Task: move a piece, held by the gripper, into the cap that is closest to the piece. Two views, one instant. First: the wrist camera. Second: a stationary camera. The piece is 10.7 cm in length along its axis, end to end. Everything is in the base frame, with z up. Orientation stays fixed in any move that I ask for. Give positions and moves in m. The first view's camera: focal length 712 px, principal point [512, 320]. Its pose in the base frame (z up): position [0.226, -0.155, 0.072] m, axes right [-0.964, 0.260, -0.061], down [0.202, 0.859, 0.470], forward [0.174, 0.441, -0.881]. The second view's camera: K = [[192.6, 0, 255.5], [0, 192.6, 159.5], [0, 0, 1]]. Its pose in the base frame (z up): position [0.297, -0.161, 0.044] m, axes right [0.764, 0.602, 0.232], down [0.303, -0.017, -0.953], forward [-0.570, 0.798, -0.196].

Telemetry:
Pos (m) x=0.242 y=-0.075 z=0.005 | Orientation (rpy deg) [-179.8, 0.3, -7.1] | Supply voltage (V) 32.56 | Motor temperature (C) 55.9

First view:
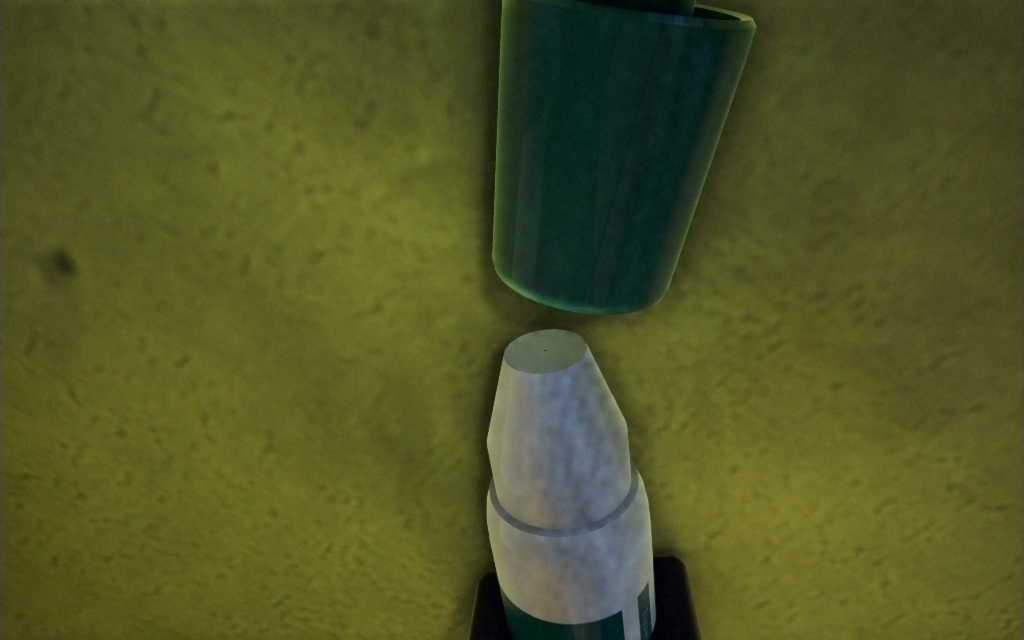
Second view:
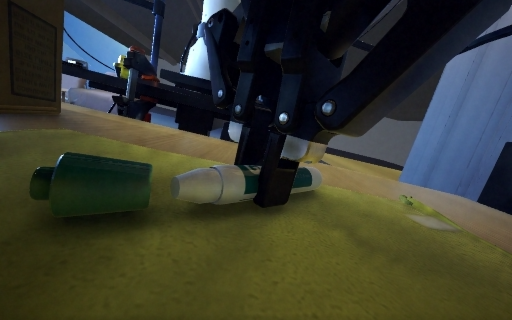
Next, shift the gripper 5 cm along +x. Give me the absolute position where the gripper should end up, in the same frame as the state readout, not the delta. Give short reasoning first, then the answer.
Now at x=0.242 y=-0.075 z=0.005
Move by x=0.050 y=0.000 z=0.000
x: 0.242 + 0.050 = 0.292
y: -0.075 + 0.000 = -0.075
z: 0.005 + 0.000 = 0.005
So: x=0.292 y=-0.075 z=0.005
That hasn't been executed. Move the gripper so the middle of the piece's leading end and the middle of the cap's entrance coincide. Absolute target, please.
x=0.237 y=-0.082 z=0.004
